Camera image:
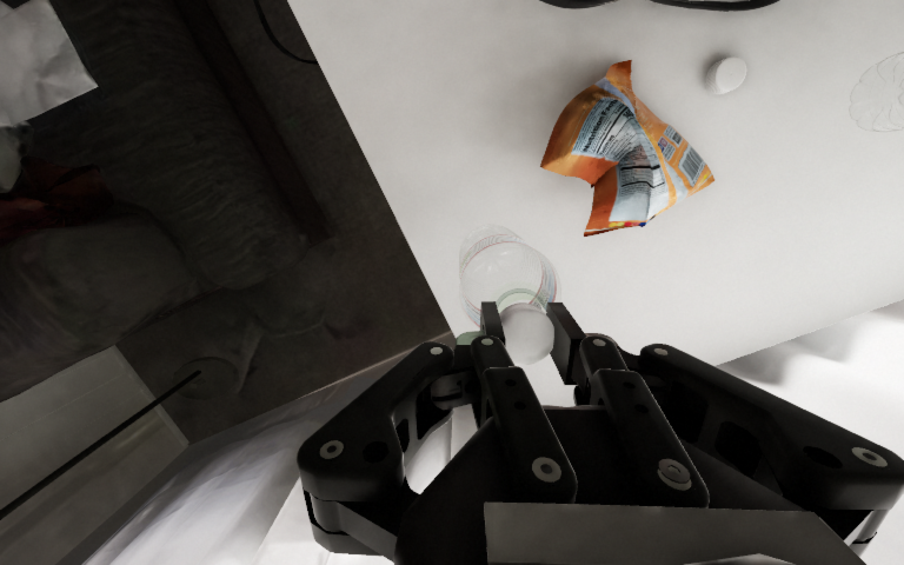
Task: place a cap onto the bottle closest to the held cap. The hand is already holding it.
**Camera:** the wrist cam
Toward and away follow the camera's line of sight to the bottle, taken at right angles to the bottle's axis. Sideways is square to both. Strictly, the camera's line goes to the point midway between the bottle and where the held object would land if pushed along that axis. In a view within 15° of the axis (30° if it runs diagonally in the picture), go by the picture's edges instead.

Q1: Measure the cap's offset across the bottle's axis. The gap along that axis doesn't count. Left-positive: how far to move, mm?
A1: -2 mm
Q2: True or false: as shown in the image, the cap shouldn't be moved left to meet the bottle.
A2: True
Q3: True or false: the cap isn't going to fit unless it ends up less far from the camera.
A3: True
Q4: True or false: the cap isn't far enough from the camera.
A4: False
